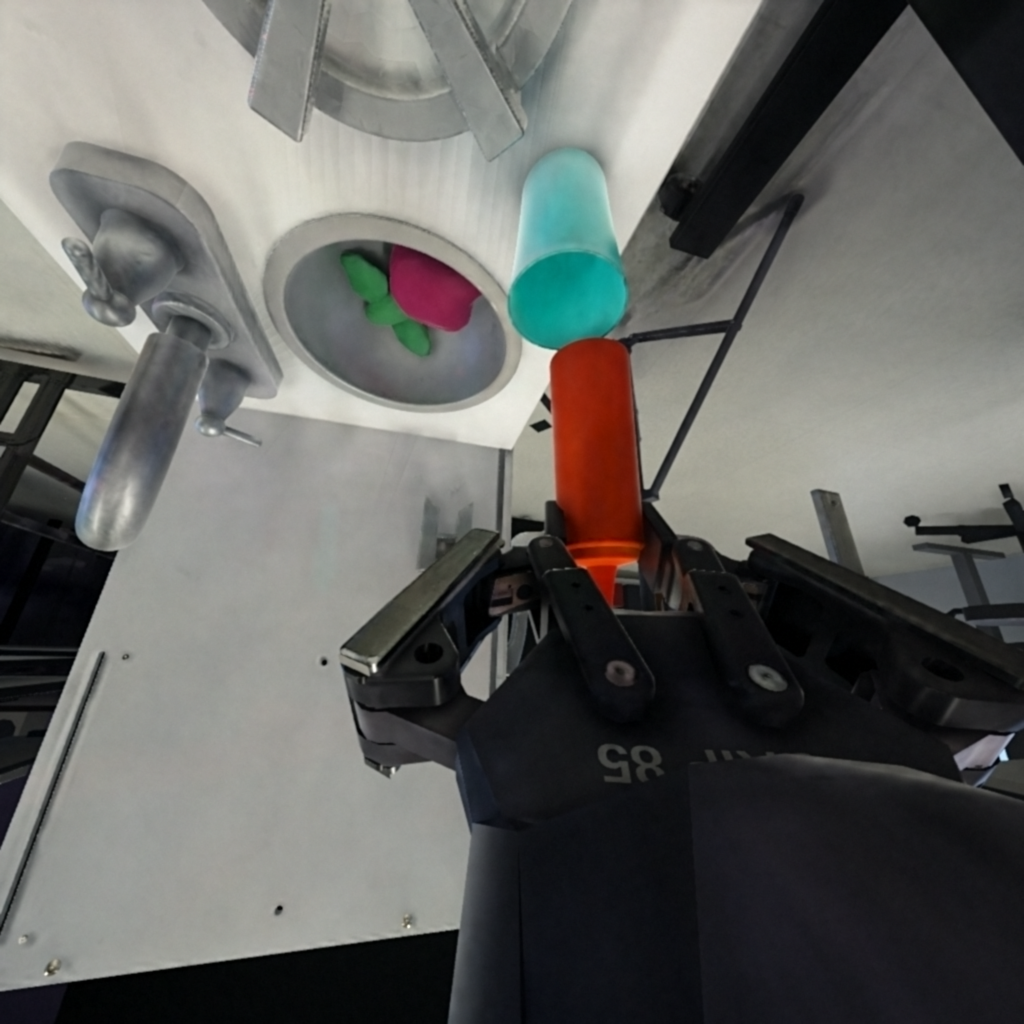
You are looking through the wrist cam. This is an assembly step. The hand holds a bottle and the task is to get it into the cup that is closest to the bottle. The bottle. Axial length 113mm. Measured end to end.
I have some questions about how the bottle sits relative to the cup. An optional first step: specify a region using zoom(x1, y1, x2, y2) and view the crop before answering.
zoom(390, 70, 960, 640)
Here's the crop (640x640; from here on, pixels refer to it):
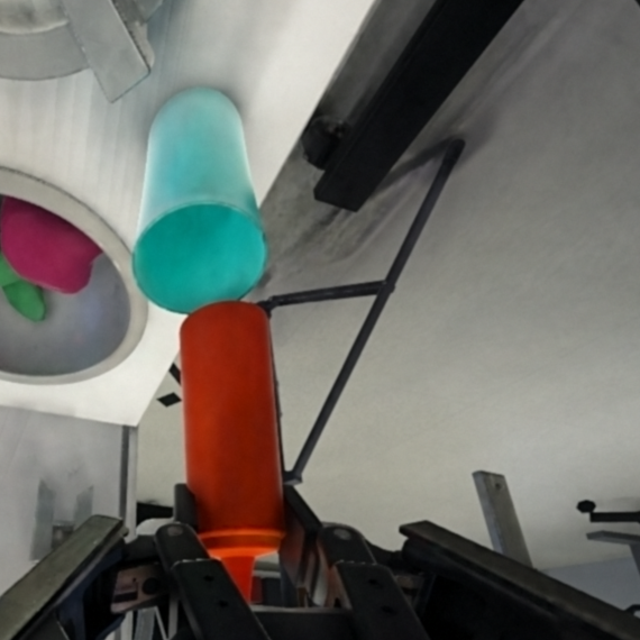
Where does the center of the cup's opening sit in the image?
(198, 266)
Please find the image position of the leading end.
(222, 327)
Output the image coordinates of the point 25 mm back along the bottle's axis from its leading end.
(226, 383)
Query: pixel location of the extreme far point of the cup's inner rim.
(201, 313)
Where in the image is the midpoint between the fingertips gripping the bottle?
(230, 506)
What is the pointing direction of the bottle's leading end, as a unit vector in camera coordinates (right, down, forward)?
[-0.01, -0.97, 0.23]
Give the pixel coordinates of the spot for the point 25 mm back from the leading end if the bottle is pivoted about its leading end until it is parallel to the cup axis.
(225, 379)
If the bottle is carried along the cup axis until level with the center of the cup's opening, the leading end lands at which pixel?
(222, 315)
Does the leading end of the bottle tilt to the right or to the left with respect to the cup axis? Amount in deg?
1° left
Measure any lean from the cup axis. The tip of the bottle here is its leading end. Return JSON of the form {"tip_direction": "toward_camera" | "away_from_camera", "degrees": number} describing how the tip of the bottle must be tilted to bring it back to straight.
{"tip_direction": "away_from_camera", "degrees": 7}
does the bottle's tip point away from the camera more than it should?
no
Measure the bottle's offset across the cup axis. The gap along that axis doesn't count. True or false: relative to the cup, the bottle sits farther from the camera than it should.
True
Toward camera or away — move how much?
25.6 mm toward the camera.
